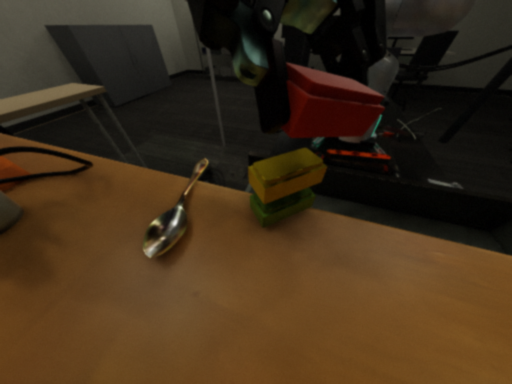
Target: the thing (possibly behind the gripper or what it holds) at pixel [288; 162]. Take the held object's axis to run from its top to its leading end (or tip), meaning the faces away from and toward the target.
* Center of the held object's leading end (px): x=315, y=123
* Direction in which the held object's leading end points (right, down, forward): [-0.26, 0.64, 0.73]
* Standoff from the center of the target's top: 0.0389 m
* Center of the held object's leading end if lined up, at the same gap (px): x=296, y=115
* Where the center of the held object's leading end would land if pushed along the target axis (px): x=303, y=170
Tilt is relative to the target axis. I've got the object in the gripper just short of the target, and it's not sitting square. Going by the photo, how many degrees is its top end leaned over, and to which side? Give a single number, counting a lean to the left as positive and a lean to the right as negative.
-15°
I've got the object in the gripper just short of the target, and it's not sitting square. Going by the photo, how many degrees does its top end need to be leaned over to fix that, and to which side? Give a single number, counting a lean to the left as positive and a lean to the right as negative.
15°
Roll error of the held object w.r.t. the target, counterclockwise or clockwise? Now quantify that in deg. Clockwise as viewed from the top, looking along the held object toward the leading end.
0°
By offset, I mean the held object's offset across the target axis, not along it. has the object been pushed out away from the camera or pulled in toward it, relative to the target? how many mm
pulled in toward the camera, 8.6 mm
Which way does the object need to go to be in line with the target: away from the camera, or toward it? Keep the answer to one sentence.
It needs to go away from the camera.
